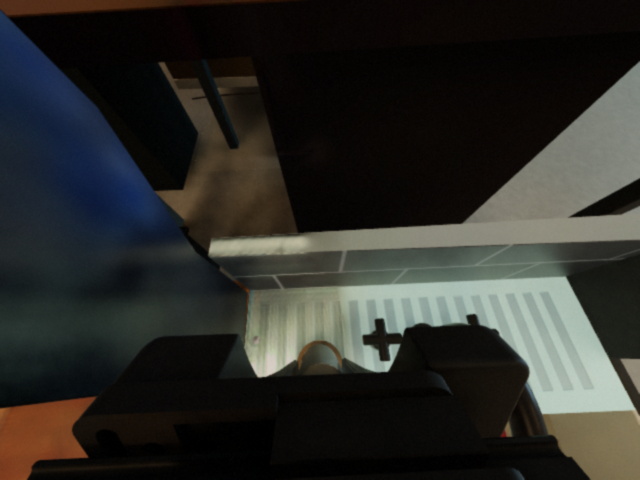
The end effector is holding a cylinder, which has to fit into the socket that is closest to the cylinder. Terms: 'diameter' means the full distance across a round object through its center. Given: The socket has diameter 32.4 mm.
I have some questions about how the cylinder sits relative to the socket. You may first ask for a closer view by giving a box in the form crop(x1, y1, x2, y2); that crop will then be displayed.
crop(290, 320, 390, 420)
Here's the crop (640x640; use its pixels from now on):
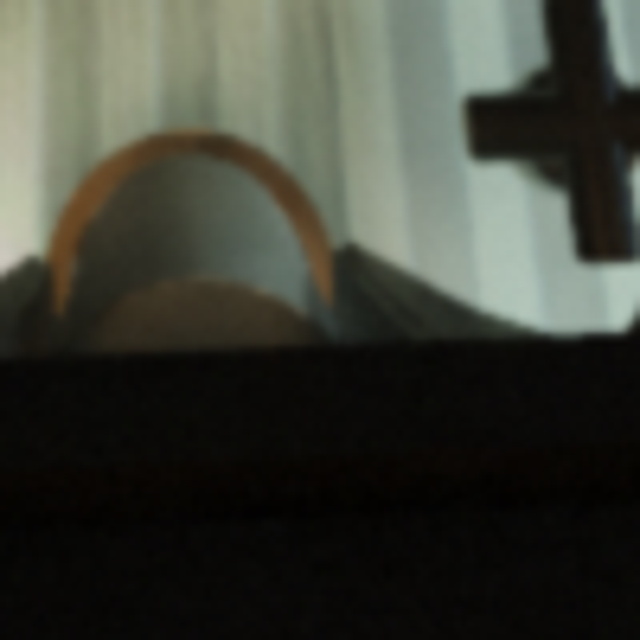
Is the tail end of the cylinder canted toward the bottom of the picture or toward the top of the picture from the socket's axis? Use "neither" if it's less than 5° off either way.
down
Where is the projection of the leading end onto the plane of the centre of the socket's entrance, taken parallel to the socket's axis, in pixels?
(189, 271)
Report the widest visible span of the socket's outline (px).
275
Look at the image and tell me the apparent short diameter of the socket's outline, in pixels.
239
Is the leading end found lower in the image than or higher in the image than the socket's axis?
higher
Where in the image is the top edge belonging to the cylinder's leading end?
(189, 153)
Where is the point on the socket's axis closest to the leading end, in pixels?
(189, 294)
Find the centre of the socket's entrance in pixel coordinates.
(189, 292)
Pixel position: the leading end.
(189, 273)
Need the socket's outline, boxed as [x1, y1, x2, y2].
[68, 159, 308, 433]
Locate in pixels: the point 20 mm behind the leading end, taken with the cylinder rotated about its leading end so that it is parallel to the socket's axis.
(187, 281)
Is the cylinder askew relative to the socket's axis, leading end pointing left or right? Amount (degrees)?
1° left
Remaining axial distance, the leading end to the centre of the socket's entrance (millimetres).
Hard to tell from nearly end-on: about 0 to 21 mm. A look from the side would help.
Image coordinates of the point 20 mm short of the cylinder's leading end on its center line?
(191, 304)
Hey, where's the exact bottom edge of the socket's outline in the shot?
(189, 436)
